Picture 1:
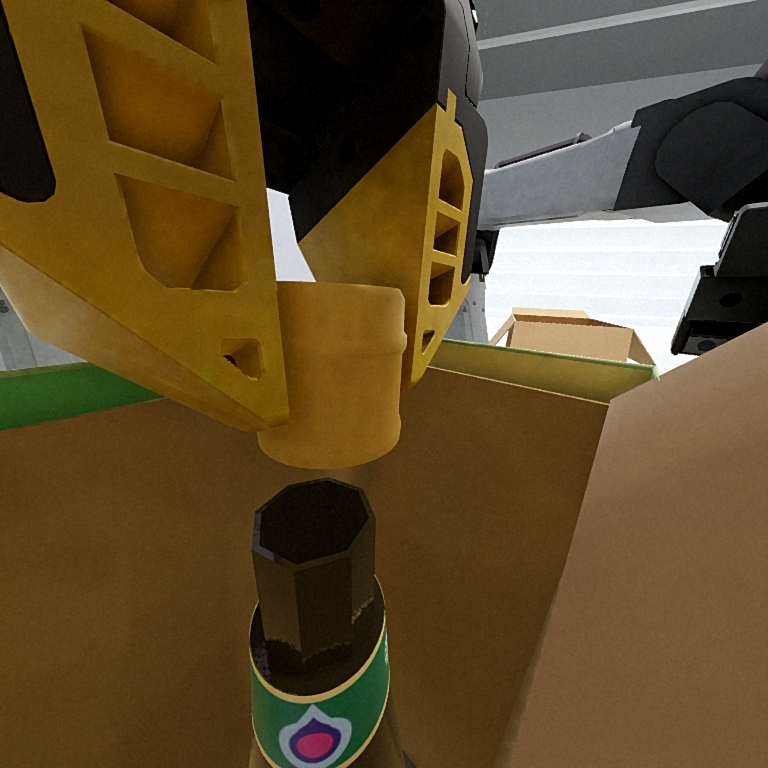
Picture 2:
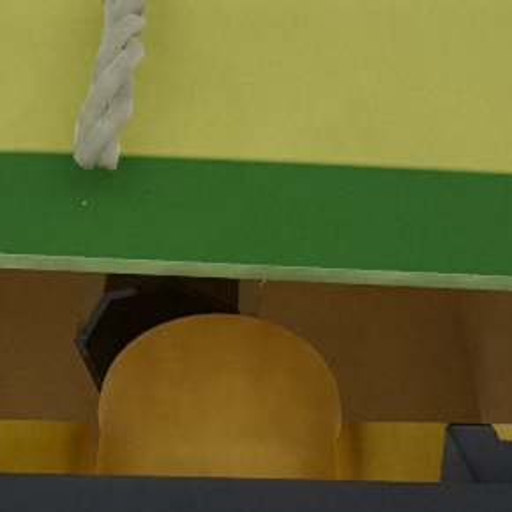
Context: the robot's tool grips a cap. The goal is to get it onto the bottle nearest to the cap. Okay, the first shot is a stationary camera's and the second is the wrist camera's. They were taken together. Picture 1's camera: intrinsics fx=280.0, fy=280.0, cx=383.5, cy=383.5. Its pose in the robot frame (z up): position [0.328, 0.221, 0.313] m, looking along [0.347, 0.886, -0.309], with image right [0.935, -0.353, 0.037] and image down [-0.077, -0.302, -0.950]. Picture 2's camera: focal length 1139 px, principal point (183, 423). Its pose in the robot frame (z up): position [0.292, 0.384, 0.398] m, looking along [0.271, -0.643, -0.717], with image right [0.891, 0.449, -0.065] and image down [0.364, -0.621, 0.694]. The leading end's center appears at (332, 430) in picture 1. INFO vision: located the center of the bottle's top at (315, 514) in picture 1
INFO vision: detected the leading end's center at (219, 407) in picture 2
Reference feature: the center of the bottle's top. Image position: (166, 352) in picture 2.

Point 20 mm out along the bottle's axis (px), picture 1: (311, 438)
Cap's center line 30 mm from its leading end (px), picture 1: (330, 305)
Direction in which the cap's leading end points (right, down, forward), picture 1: [-0.04, 0.96, 0.29]
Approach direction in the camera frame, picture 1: [-0.04, 0.95, 0.31]
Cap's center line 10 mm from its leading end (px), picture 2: (218, 457)
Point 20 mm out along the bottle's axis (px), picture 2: (155, 443)
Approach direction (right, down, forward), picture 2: [0.07, -0.69, 0.72]
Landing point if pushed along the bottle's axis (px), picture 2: (224, 331)
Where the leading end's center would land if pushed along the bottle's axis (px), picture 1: (333, 487)
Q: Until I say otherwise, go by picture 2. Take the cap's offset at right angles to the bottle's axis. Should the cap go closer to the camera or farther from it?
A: Farther
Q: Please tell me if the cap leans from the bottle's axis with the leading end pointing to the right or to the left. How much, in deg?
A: Left, 1°
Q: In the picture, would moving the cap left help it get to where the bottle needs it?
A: Yes
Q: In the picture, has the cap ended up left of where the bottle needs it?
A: No
